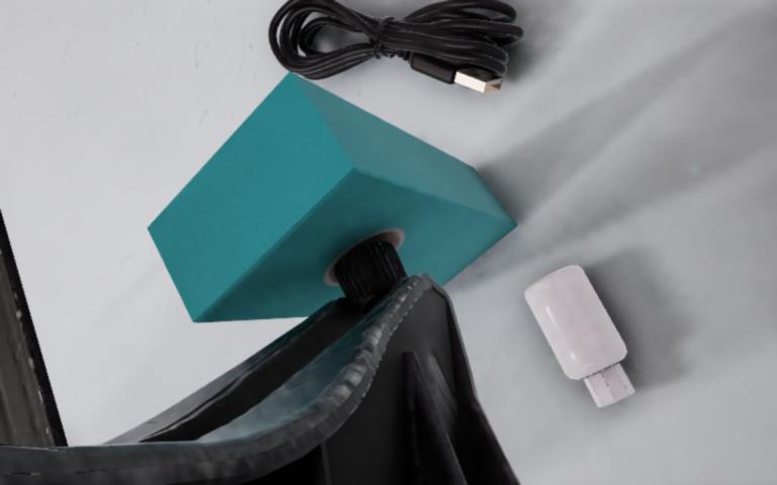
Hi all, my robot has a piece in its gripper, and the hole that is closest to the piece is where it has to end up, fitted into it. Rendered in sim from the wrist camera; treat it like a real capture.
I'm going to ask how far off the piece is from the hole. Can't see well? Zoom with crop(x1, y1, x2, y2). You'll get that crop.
crop(280, 160, 470, 350)
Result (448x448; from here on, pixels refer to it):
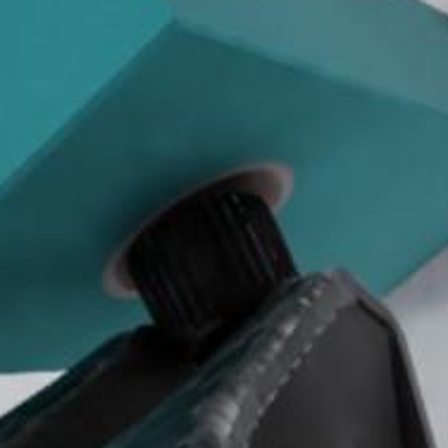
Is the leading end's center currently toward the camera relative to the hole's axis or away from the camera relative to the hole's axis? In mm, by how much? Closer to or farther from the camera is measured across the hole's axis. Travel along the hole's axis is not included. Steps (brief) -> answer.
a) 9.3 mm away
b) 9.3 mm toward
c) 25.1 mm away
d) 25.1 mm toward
Leading end at [195, 232], hole at [199, 231]
Gap along the axis ≈ 3.3 mm
Pushed straight in, it lands at [179, 207]
Its miss has a component of 31.5 px toward the camera
Scale that way ≈ 3.37 px/mm
Offset = 31.5 / 3.37 = 9.3 mm
=> b
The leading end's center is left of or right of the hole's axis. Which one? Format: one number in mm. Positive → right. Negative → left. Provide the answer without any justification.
-0.5
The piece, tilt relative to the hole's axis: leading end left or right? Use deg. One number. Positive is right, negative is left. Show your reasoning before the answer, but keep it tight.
Leading end at [195, 232]
10 mm back along its center line: [235, 316]
If it were straight, that would be at [245, 311]
The difference has a component of 10.6 px left
At about 9.93 px/mm, that's 10.6 / 9.93 = 1.1 mm
Its rear end leans asin(1.1 / 10) = 6° that way, so its leading end points right
=> 6
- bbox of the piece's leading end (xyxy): [124, 189, 264, 273]
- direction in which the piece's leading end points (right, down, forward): [-0.42, -0.83, 0.37]
